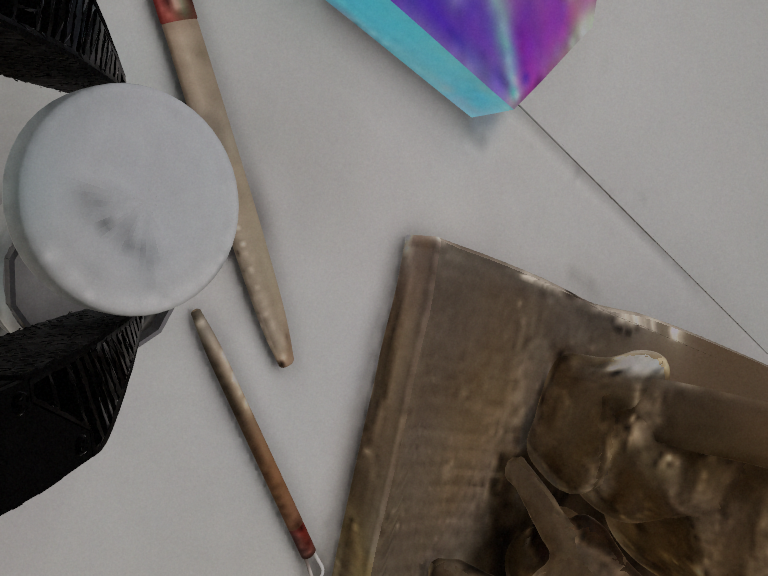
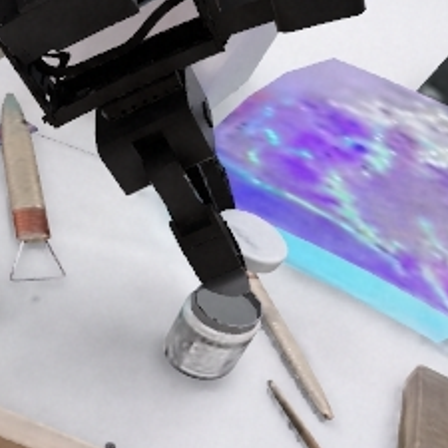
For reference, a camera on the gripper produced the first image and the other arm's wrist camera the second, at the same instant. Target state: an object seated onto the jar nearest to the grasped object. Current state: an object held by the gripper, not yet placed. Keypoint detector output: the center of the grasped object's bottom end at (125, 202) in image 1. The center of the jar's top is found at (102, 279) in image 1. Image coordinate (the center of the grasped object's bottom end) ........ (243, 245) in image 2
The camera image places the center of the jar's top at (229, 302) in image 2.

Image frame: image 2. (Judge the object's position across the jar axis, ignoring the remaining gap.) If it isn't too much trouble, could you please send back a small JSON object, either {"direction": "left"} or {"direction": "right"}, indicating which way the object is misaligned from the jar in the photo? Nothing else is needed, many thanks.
{"direction": "left"}
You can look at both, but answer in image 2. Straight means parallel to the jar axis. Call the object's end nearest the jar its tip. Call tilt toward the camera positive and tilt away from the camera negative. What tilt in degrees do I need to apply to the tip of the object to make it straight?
-4°
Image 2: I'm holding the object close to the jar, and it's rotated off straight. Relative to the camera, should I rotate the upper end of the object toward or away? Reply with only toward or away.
toward
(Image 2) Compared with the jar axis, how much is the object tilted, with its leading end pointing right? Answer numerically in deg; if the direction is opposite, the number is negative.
-7
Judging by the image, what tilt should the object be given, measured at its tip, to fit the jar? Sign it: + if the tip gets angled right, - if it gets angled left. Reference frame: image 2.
7°
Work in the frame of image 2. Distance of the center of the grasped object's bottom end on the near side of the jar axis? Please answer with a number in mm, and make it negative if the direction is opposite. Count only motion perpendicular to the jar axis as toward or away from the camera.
-20.7
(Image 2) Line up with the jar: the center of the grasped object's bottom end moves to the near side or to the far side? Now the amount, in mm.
20.7 mm to the near side
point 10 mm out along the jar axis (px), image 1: (112, 282)
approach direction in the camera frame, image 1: [-0.65, -0.10, 0.75]
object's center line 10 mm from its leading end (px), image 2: (251, 235)
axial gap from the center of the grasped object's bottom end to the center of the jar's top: 34.7 mm
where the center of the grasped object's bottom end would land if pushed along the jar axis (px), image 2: (222, 280)
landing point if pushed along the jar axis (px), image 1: (86, 202)
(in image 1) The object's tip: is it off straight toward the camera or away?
Toward, by 8°.
